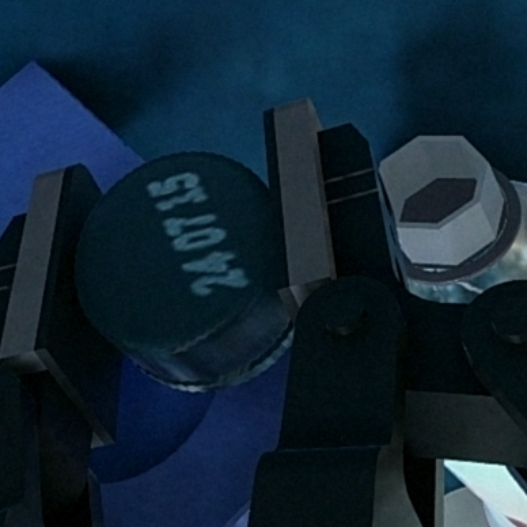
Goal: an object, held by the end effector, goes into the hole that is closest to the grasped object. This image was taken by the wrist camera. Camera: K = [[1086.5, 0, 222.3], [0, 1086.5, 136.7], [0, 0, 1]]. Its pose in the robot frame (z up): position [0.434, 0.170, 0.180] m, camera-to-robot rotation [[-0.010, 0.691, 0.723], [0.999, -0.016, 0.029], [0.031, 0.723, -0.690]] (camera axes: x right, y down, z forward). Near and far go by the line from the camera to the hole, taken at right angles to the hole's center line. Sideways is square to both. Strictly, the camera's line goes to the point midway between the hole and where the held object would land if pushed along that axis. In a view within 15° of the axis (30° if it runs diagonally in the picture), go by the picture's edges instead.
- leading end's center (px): (213, 289)
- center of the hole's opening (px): (126, 381)
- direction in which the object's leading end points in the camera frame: [0.30, 0.47, 0.83]
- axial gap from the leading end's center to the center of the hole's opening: 13.1 mm
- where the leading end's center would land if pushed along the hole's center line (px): (249, 332)
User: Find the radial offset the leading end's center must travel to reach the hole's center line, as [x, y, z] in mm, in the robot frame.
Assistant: [9.5, -19.6, 2.5]
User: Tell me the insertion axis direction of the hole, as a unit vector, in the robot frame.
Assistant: [0.90, 0.44, 0.00]
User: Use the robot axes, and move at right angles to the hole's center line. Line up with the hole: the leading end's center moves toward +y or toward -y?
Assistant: -y
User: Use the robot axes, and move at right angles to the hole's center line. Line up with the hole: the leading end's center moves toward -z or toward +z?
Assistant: +z
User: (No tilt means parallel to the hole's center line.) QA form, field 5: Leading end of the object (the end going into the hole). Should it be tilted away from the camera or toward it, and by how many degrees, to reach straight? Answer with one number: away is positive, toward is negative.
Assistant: -15°
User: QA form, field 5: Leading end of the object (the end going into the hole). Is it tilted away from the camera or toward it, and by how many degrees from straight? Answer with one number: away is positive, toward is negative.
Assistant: 15°
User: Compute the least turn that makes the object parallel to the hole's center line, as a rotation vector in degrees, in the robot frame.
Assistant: [6, -12, 7]
